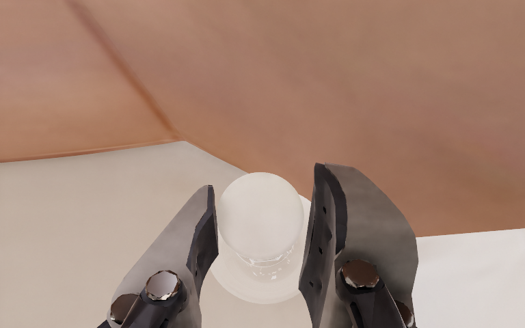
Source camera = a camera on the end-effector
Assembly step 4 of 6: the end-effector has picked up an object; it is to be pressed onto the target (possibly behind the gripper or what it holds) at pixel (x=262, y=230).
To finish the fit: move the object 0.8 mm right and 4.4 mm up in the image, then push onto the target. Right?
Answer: Not yet. That move goes the wrong way. Move the object 0.8 mm right and 4.4 mm down in the image. Then push it straight on.
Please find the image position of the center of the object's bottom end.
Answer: (260,218)
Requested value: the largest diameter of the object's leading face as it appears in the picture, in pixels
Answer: 81 px
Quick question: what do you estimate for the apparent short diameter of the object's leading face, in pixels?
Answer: 80 px
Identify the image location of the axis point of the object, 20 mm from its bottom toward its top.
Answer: (259,213)
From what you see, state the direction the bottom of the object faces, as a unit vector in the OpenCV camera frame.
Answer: [0.01, 0.24, 0.97]
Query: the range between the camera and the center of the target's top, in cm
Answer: 14.5 cm
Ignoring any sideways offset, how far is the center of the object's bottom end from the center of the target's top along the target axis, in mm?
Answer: Unclear from nearly end-on: about 0 to 6 mm. A look from the side would help.
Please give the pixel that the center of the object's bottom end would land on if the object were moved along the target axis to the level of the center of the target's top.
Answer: (260,219)
